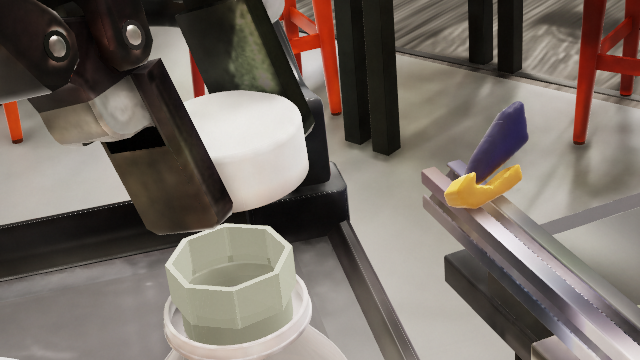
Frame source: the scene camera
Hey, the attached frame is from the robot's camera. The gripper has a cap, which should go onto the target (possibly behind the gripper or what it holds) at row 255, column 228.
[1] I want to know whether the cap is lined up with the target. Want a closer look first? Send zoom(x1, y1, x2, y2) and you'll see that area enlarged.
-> zoom(110, 80, 360, 330)
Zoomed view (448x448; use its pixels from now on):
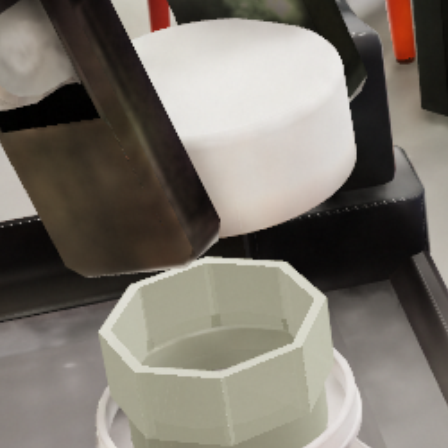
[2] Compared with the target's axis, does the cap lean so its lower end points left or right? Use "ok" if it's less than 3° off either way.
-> ok
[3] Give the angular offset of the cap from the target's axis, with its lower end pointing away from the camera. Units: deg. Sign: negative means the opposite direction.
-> 1
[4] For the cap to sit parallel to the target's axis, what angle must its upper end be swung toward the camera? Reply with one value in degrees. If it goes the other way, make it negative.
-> -1
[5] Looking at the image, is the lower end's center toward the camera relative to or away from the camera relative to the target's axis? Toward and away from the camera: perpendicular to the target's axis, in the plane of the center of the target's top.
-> Away
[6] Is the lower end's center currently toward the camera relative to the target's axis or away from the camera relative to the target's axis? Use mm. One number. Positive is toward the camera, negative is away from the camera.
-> -9.5
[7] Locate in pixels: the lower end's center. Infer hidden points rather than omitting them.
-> (222, 169)
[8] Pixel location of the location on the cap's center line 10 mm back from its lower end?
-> (211, 100)
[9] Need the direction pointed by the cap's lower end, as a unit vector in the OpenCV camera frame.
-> [0.10, 0.86, 0.50]
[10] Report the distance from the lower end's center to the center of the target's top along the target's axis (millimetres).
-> 15.4 mm
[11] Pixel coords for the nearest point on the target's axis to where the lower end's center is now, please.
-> (195, 210)
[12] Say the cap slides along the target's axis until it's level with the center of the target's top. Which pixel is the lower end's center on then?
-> (237, 271)
